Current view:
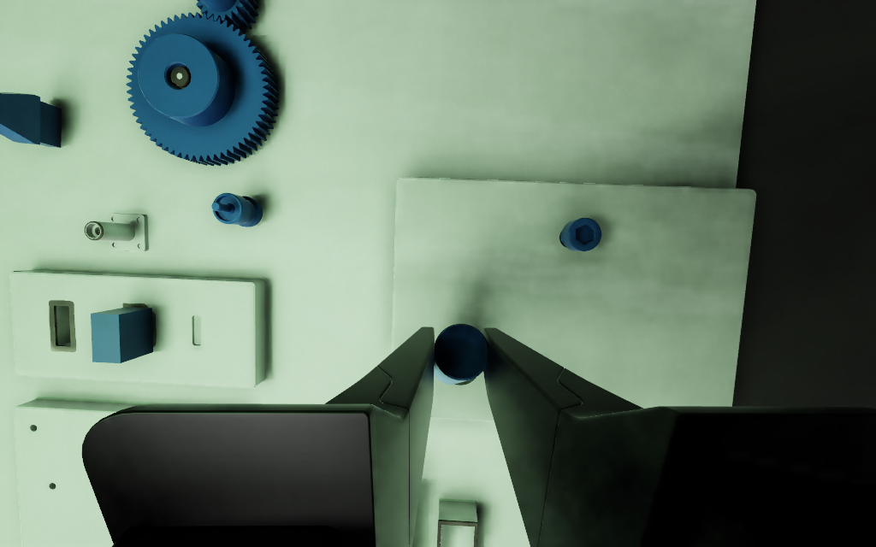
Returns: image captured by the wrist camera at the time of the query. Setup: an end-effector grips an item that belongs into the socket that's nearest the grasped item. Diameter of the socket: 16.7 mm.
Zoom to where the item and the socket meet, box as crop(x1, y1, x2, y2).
crop(370, 290, 580, 500)
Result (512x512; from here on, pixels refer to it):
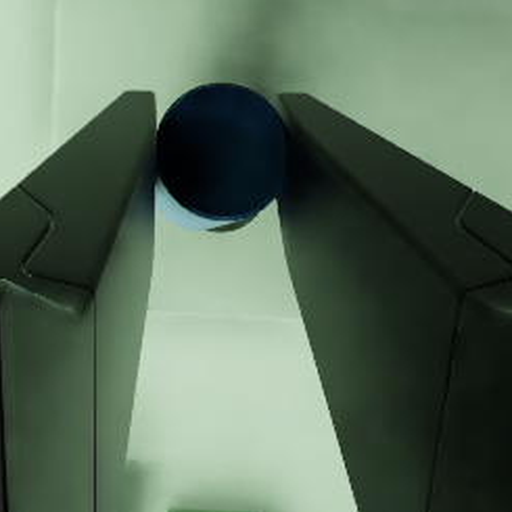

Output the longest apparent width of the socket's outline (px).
93

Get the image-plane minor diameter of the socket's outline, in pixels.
90

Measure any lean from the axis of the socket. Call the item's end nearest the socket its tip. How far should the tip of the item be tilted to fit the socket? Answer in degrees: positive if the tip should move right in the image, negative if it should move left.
+5°

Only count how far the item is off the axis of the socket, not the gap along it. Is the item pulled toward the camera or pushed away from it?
pulled

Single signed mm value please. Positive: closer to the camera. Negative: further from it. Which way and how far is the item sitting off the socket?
3

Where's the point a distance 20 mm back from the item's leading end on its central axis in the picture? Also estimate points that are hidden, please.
[204, 171]

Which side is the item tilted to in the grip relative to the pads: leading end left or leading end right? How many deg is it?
0°

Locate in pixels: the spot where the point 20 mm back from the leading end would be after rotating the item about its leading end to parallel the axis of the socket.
[197, 229]

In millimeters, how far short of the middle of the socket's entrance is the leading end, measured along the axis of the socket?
5 mm

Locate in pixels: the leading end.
[195, 182]

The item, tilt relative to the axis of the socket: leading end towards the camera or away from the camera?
Away

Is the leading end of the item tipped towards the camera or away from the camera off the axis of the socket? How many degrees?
24° away

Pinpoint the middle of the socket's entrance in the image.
[220, 187]

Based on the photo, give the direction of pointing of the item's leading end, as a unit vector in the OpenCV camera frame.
[-0.03, 0.34, 0.94]

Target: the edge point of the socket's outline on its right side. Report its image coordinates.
[267, 184]

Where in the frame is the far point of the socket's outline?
[223, 232]
